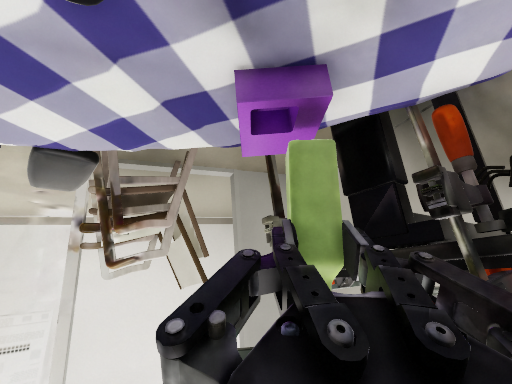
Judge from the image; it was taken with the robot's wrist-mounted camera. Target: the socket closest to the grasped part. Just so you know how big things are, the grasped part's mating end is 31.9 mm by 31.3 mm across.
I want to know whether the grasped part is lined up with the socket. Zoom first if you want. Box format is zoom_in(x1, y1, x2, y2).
zoom_in(190, 0, 440, 250)
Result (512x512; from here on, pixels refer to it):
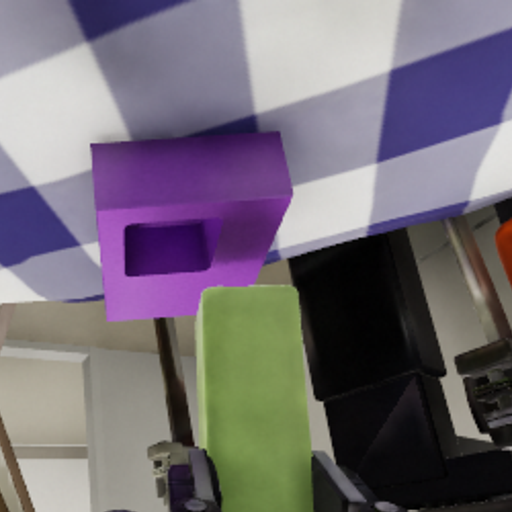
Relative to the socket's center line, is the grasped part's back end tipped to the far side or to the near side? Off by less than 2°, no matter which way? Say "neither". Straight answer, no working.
far side
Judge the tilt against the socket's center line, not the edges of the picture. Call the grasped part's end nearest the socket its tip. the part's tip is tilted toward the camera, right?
yes
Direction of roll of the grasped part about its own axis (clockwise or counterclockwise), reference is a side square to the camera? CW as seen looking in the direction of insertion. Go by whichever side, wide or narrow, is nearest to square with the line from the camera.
clockwise
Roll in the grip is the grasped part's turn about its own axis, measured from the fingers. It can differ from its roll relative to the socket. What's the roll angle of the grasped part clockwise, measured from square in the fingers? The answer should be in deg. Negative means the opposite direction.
0
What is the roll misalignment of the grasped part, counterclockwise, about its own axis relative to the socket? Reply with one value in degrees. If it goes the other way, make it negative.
3
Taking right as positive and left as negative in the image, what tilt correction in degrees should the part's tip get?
-6°
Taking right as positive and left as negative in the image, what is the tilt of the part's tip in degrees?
6°
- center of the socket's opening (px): [170, 249]
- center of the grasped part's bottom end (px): [242, 301]
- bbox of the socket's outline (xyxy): [123, 217, 224, 277]
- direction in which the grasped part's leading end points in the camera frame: [-0.01, -0.98, 0.22]
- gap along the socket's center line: 24 mm
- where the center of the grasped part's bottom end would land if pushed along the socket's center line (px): [232, 243]
